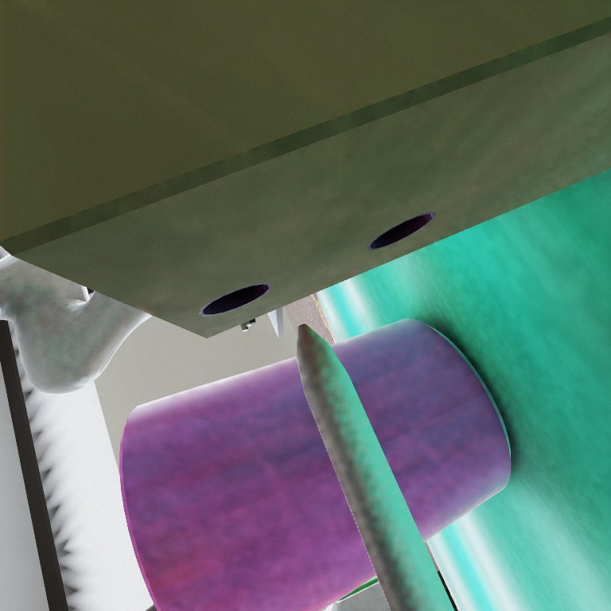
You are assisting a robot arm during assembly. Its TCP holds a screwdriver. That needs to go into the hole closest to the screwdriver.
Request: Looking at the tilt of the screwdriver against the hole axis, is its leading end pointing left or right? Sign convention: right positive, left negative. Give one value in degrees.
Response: 2
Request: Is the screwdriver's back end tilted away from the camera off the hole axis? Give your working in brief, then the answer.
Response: If it were straight, the screwdriver would be seen about 84° from end-on
It's seen about 71° from end-on
Its back end leans 84 - 71 = 13° towards the camera, so its leading end points away from the camera
Answer: no
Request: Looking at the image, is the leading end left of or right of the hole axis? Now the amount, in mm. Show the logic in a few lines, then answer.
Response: Leading end at (301, 325), hole at (236, 300)
Gap along the axis ≈ 5.9 mm
Pushed straight in, it lands at (283, 284)
Its miss has a component of 49.5 px right
Scale that way ≈ 7.95 px/mm
Offset = 49.5 / 7.95 = 6.2 mm
Answer: 6.2 mm right
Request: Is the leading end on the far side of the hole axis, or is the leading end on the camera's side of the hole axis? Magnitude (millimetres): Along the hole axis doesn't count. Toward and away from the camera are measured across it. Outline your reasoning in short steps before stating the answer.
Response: Leading end at (301, 325), hole at (236, 300)
Gap along the axis ≈ 5.9 mm
Pushed straight in, it lands at (283, 284)
Its miss has a component of 4.1 px away from the camera
Scale that way ≈ 1.75 px/mm
Offset = 4.1 / 1.75 = 2.3 mm
Answer: 2.3 mm to the far side
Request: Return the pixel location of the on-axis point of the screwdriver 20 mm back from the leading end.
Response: (369, 486)
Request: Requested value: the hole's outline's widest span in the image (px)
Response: 71
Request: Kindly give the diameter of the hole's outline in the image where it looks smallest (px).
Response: 16
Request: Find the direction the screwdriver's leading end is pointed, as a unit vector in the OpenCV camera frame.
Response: [-0.37, -0.86, 0.36]
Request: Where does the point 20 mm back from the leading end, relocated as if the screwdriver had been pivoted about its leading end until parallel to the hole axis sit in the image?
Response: (367, 477)
